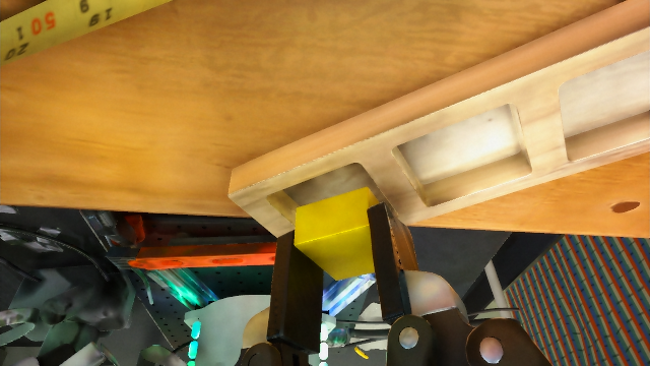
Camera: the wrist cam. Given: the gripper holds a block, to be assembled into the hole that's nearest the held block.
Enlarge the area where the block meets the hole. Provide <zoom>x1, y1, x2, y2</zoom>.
<zoom>170, 40, 450, 320</zoom>
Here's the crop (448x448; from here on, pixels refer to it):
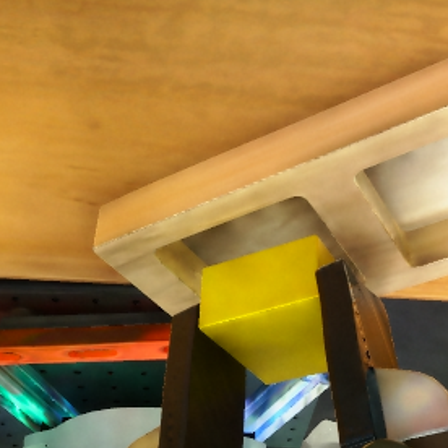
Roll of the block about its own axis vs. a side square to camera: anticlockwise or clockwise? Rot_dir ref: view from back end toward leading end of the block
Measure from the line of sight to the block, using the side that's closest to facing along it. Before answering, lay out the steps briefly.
Across its leading end, its midline runs from (236, 300) to (344, 270)
Square to the camera, that would run from (229, 288) to (348, 284)
So it's rolled about 24° anticlockwise
Final answer: Anticlockwise
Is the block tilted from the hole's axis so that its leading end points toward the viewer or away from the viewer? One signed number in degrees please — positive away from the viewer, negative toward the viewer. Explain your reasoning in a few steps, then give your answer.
If it were straight, the block would be seen about 56° from end-on
It's seen about 57° from end-on
Its back end leans 57 - 56 = 1° away from the viewer, so its leading end points toward the viewer
Final answer: -1
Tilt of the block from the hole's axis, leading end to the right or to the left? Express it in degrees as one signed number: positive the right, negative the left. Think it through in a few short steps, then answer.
Leading end at (288, 286)
10 mm back along its center line: (290, 323)
If it were straight, that would be at (291, 323)
The difference has a component of 1.1 px to the left
At about 4.45 px/mm, that's 1.1 / 4.45 = 0.2 mm
Its back end leans asin(0.2 / 10) = 1° that way, so its leading end points to the right
Final answer: 1
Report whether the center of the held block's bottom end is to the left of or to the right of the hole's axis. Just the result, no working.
Right
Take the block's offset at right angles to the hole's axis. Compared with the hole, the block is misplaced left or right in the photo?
Right
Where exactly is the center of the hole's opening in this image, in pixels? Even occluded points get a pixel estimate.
(262, 267)
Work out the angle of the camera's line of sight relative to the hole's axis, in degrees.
54
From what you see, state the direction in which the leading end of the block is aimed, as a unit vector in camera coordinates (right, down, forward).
[0.00, -0.79, 0.61]
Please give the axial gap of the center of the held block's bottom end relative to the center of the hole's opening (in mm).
6.1
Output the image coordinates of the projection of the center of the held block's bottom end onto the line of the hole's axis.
(263, 288)
